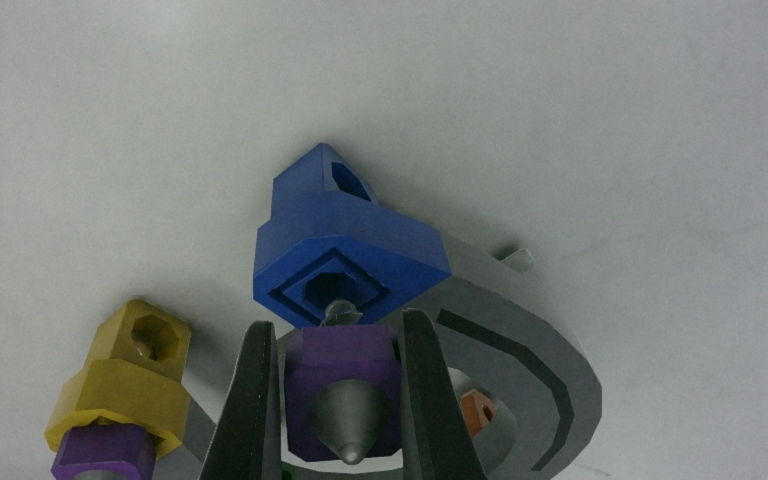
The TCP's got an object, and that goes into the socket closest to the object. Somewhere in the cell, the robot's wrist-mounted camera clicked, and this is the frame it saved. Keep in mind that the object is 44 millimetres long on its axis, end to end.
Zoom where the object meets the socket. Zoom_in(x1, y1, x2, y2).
zoom_in(230, 220, 450, 440)
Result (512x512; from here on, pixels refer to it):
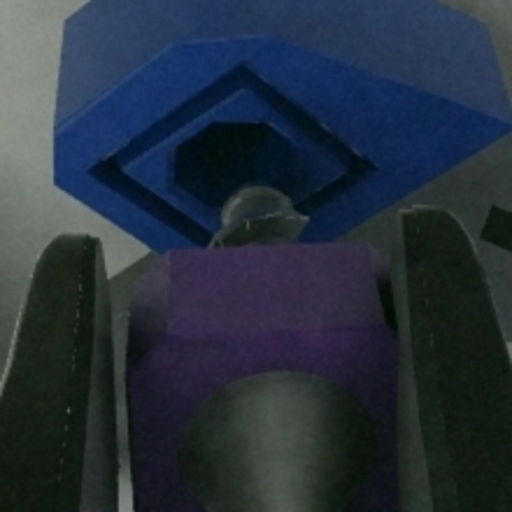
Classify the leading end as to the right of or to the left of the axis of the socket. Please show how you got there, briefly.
Leading end at (256, 202), socket at (236, 171)
Gap along the axis ≈ 1.9 mm
Pushed straight in, it lands at (255, 188)
Its miss has a component of 17.8 px right
Scale that way ≈ 10.3 px/mm
Offset = 17.8 / 10.3 = 1.7 mm
Answer: Right
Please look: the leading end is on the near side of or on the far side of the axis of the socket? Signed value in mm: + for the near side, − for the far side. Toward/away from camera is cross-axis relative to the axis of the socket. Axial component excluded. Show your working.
Leading end at (256, 202), socket at (236, 171)
Gap along the axis ≈ 1.9 mm
Pushed straight in, it lands at (255, 188)
Its miss has a component of 18.0 px to the far side
Scale that way ≈ 6.98 px/mm
Offset = 18.0 / 6.98 = 2.6 mm
Answer: -2.6
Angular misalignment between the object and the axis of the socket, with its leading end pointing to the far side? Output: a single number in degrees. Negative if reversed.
+17
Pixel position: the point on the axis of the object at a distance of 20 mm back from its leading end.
(267, 329)
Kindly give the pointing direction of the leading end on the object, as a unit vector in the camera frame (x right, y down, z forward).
[-0.12, -0.41, 0.91]
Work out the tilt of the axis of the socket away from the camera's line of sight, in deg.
47
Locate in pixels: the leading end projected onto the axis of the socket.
(237, 186)
